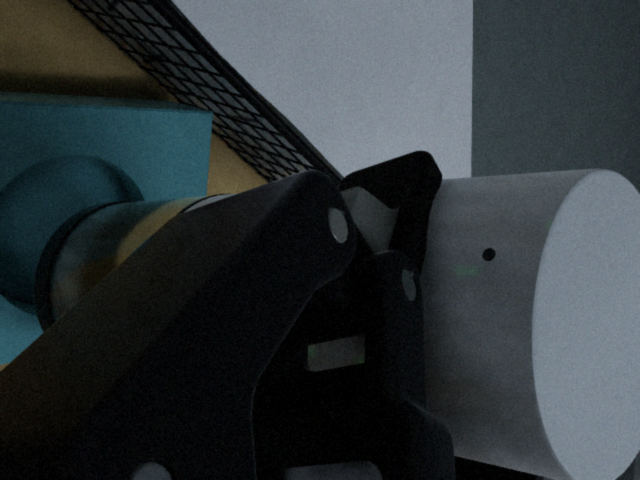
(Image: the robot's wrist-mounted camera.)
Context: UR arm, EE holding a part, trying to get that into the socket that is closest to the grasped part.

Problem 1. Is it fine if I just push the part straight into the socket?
No. Tilt the part's back end 6° to the left and 15° toward the bottom of the picture, pivoting on its leading end. Move the part 4.3 mm to the left and 12.6 mm toward the top of the picture. Then push it straight in.
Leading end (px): (116, 287)
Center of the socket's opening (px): (72, 238)
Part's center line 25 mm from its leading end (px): (153, 290)

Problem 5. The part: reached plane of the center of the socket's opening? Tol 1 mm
No
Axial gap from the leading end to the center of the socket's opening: 25.8 mm
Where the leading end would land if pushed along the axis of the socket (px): (87, 266)
